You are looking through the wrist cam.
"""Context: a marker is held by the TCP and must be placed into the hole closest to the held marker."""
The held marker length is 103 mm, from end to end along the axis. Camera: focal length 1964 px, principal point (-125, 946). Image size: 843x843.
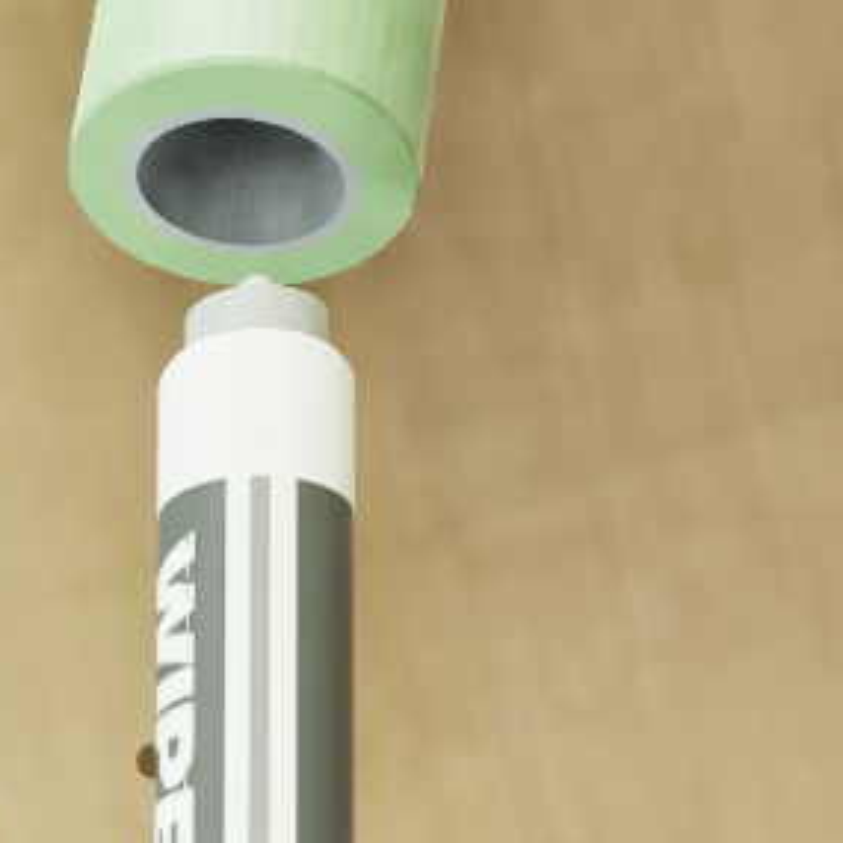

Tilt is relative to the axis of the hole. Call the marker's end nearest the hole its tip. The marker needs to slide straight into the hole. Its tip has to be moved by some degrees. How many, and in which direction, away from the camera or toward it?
4.5 degrees, away from the camera.
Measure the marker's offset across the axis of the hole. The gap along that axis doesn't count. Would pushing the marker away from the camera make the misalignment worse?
No
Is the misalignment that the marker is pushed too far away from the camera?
No
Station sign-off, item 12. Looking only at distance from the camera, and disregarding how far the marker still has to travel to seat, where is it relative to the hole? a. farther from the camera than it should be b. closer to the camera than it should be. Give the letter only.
b
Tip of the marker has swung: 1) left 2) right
1
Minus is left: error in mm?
3 mm
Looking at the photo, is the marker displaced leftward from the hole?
No
